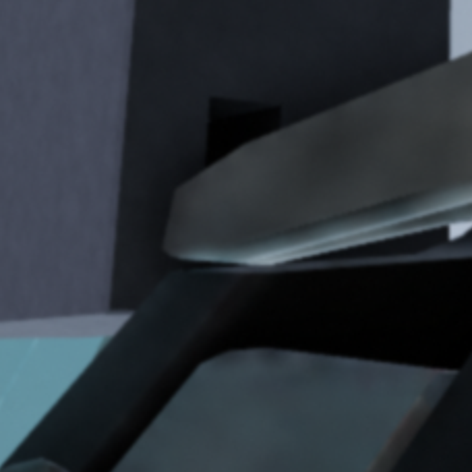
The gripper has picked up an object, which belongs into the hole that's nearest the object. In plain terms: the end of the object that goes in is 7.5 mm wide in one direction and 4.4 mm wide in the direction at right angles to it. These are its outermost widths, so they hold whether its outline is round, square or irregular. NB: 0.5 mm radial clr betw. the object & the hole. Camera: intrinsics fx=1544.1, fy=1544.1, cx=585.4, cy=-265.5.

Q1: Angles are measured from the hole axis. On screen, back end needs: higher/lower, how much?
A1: Lower, 5°

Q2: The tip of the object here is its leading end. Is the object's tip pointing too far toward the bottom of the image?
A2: Yes

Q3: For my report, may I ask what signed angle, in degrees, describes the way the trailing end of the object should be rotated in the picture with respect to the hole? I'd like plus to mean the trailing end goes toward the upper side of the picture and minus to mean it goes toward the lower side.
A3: -5°

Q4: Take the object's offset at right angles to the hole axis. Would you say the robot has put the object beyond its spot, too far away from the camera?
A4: No

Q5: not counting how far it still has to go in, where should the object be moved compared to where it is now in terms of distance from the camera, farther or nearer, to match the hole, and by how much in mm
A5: farther, 5.4 mm

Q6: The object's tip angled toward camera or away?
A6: toward

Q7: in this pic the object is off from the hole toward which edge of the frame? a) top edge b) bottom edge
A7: b

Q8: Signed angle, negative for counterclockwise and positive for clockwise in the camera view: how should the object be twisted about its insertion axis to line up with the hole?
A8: -14°
